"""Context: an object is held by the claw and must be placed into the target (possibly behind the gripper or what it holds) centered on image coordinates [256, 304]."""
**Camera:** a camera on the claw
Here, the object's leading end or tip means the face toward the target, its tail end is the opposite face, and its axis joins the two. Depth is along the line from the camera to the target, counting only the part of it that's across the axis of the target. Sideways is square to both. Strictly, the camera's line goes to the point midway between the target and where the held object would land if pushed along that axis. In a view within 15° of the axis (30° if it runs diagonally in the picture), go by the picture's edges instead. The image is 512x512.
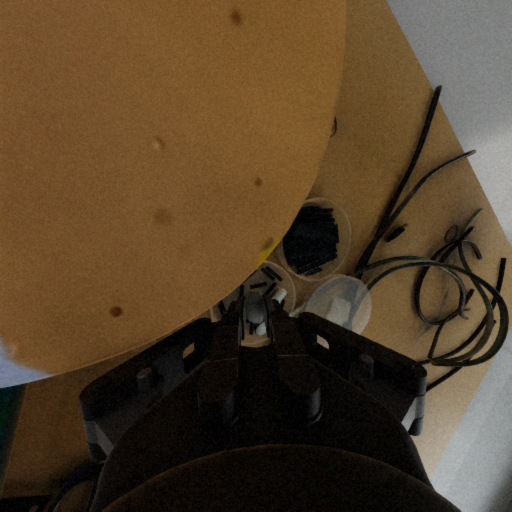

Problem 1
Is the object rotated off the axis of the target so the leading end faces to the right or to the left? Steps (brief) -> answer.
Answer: Leading end at [254, 305]
10 mm back along its center line: [254, 309]
If it were straight, that would be at [257, 310]
The difference has a component of 2.1 px to the left
At about 1.1 px/mm, that's 2.1 / 1.1 = 1.9 mm
Its tail end leans asin(1.9 / 10) = 11° that way, so its leading end points to the right
Final answer: Right
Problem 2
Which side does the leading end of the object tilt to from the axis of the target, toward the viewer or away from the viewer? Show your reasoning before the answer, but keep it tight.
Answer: Leading end at [254, 305]
10 mm back along its center line: [254, 309]
If it were straight, that would be at [257, 310]
The difference has a component of 2.0 px toward the viewer
At about 0.93 px/mm, that's 2.0 / 0.93 = 2.2 mm
Its tail end leans asin(2.2 / 10) = 13° that way, so its leading end points away from the viewer
Final answer: Away
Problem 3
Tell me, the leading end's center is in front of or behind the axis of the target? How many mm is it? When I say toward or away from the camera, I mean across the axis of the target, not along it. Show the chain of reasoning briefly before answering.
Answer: Leading end at [254, 305], target at [256, 304]
Gap along the axis ≈ 3.4 mm
Pushed straight in, it lands at [253, 303]
Its miss has a component of 2.4 px toward the viewer
Scale that way ≈ 0.86 px/mm
Offset = 2.4 / 0.86 = 2.8 mm
Final answer: In front, 2.8 mm
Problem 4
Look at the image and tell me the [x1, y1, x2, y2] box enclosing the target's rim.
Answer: [212, 262, 294, 343]
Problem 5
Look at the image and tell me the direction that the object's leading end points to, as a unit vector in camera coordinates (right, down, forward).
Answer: [-0.03, -0.09, 1.00]
